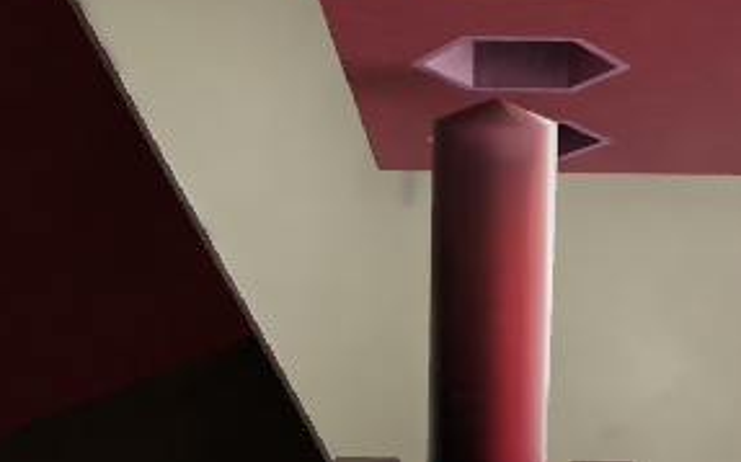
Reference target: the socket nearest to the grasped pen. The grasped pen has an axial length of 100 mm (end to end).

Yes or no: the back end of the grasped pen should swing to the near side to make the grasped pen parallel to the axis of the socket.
yes

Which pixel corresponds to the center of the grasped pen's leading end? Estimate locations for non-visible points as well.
[495, 97]

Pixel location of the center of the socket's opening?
[520, 65]

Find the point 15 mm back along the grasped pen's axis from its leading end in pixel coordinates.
[491, 273]

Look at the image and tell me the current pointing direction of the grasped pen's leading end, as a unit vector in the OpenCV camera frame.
[0.03, -0.96, -0.28]

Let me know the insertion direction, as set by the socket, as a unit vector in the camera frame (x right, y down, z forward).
[0.01, -0.99, 0.11]

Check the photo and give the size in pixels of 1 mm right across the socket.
12.0

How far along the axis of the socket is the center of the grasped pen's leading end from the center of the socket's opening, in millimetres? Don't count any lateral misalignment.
2.8 mm

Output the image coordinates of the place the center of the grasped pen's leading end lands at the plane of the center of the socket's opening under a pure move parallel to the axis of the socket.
[496, 64]
